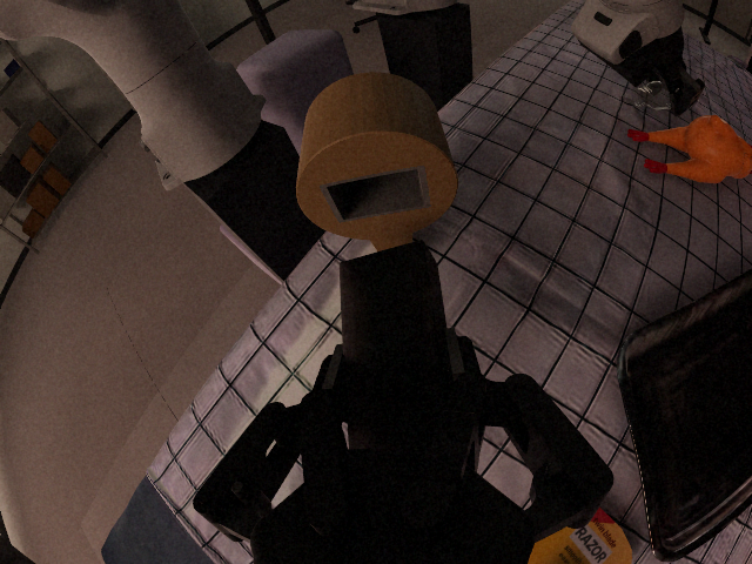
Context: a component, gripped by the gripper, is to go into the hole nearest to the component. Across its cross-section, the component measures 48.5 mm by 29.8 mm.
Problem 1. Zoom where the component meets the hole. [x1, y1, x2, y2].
[180, 80, 550, 450]
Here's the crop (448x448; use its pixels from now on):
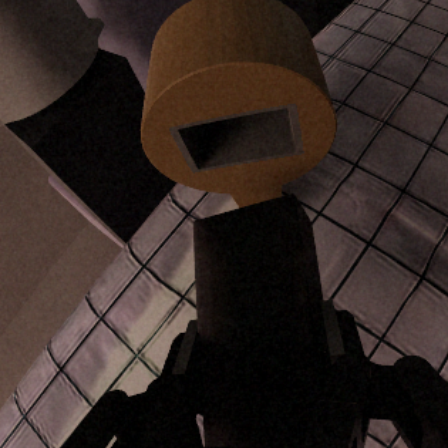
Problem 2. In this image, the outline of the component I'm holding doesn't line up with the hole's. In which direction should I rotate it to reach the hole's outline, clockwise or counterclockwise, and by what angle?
Clockwise, 11.2°.
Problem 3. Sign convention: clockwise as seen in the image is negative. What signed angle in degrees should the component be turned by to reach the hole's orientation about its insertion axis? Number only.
-11.2
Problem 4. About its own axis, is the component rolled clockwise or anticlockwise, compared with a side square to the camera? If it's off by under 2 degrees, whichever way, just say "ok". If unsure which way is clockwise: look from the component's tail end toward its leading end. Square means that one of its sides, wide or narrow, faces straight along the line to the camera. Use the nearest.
Anticlockwise
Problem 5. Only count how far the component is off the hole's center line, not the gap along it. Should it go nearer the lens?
Yes
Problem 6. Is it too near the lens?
No
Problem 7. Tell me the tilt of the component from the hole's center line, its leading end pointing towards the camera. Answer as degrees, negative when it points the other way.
0.4
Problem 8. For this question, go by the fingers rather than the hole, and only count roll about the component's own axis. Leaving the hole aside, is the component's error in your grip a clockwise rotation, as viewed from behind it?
No
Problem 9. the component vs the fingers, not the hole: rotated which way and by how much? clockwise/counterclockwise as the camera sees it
counterclockwise, 10.6°
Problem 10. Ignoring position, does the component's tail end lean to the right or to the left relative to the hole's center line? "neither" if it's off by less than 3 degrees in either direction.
neither
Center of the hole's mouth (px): [239, 140]
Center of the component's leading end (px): [253, 220]
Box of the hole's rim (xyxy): [177, 107, 296, 169]
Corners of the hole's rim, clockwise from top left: [177, 129], [289, 107], [296, 152], [197, 169]
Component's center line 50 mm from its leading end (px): [264, 326]
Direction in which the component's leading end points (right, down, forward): [-0.07, -0.90, 0.43]
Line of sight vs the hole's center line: 49.0 degrees
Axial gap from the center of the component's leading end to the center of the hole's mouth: 31 mm
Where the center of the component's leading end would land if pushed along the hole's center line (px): [248, 167]
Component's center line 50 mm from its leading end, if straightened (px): [263, 326]
